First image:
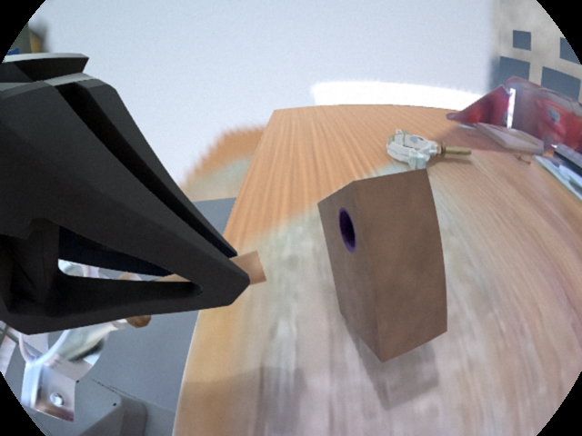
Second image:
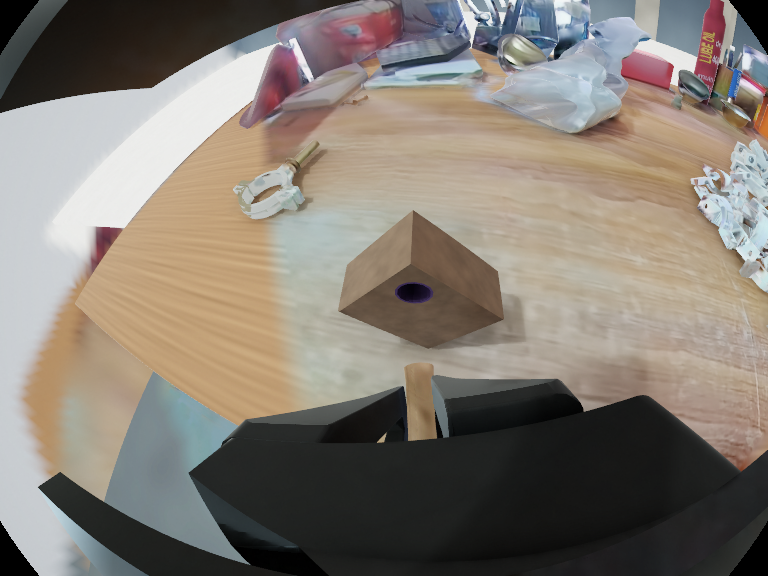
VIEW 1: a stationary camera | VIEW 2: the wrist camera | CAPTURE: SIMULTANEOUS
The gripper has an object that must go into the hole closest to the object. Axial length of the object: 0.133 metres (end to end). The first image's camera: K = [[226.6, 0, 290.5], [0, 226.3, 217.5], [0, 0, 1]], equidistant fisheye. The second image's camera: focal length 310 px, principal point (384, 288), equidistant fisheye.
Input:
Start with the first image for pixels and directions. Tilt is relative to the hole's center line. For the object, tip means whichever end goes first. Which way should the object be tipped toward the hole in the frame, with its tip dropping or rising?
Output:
dropping
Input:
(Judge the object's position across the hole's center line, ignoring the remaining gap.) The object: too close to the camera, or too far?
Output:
Too far
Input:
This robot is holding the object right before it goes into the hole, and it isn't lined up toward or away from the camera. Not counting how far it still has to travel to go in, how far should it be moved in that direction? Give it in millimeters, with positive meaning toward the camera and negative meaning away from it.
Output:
+1.5 mm
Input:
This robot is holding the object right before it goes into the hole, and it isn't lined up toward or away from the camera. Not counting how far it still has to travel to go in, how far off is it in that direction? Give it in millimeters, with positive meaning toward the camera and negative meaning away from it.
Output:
-1.5 mm
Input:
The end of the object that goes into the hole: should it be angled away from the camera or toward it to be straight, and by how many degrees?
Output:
Toward the camera, 4.3°
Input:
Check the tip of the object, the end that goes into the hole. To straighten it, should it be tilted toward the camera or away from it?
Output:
Toward the camera
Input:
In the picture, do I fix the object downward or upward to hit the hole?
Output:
Fix it upward in the picture.
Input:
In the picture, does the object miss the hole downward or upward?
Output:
It misses downward in the picture.
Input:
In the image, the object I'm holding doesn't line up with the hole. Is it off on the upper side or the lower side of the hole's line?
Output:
lower
